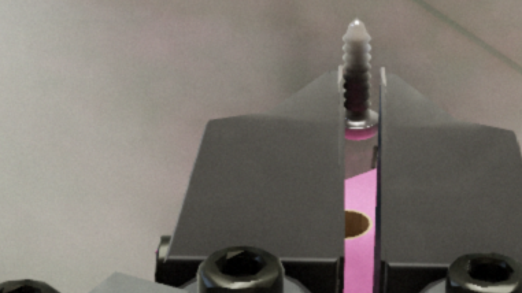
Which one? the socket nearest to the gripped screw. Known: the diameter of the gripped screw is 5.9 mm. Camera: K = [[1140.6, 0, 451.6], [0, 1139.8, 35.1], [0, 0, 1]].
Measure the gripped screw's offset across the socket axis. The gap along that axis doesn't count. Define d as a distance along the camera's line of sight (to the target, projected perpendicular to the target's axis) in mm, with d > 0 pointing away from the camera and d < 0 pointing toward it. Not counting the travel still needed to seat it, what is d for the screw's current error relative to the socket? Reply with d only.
-4.1
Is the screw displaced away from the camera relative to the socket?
No
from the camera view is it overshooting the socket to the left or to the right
to the right
